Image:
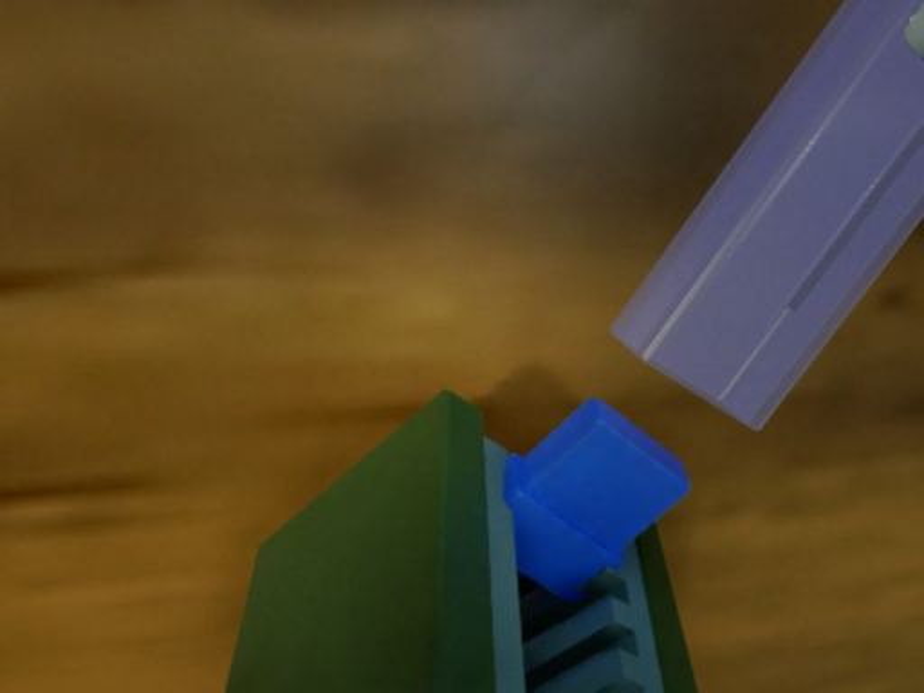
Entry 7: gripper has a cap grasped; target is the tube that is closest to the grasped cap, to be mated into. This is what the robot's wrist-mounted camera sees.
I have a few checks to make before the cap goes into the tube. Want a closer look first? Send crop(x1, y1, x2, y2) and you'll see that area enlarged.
crop(480, 250, 920, 690)
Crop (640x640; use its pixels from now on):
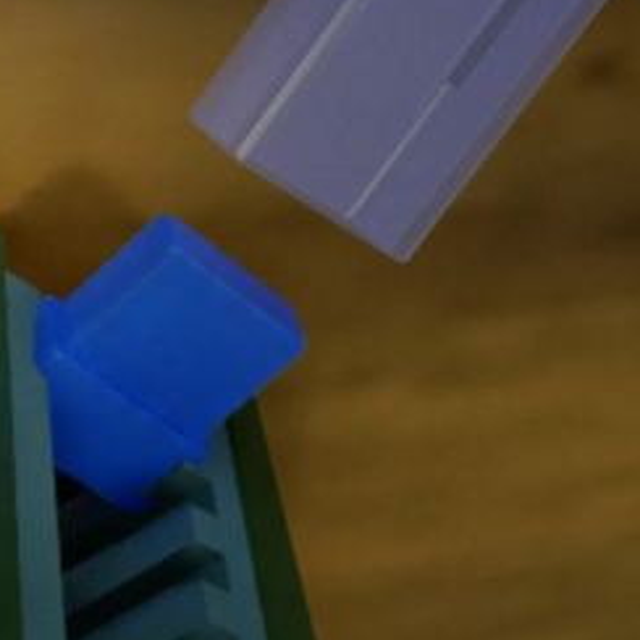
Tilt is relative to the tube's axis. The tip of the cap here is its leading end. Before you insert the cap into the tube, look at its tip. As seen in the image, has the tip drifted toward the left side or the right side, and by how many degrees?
The right side, 11 degrees
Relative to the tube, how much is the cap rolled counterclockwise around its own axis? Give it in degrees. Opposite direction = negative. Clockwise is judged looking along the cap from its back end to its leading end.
8
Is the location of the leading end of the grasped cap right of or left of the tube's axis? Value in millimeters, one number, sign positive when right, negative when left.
0
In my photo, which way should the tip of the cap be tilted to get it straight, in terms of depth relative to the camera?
Away from the camera
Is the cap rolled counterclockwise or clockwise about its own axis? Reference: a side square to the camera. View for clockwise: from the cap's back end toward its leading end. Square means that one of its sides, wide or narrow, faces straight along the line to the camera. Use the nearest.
clockwise
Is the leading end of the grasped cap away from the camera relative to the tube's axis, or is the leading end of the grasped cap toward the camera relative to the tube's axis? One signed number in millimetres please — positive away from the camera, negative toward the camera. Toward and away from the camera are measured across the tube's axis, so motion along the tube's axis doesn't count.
6
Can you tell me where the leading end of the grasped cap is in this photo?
(237, 278)
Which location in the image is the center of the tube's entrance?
(295, 190)
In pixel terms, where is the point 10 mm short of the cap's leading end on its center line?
(91, 407)
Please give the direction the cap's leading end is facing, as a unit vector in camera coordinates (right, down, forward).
[0.65, -0.67, -0.35]
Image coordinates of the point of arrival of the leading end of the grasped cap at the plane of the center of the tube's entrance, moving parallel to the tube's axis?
(306, 185)
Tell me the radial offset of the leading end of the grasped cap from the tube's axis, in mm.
6 mm
